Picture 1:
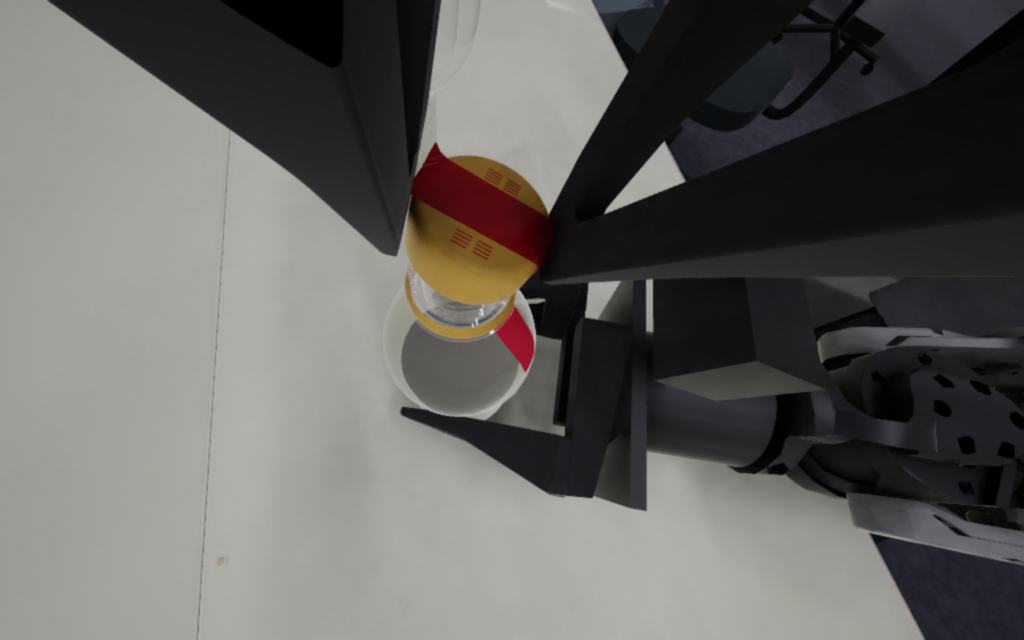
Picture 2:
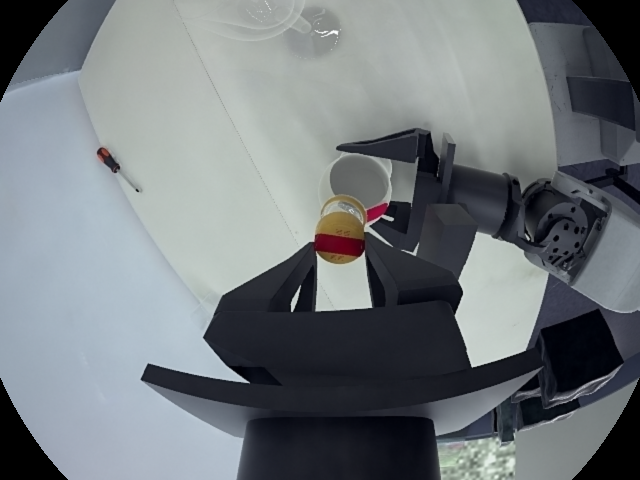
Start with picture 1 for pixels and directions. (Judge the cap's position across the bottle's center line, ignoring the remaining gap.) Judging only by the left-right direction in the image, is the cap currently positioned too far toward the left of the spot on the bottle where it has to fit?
No

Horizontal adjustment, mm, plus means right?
-2.2 mm

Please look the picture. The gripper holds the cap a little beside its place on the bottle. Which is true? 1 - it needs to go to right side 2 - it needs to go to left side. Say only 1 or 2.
2

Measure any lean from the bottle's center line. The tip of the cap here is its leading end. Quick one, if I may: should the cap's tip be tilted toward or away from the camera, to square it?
Toward

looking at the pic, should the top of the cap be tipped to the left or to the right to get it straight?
left
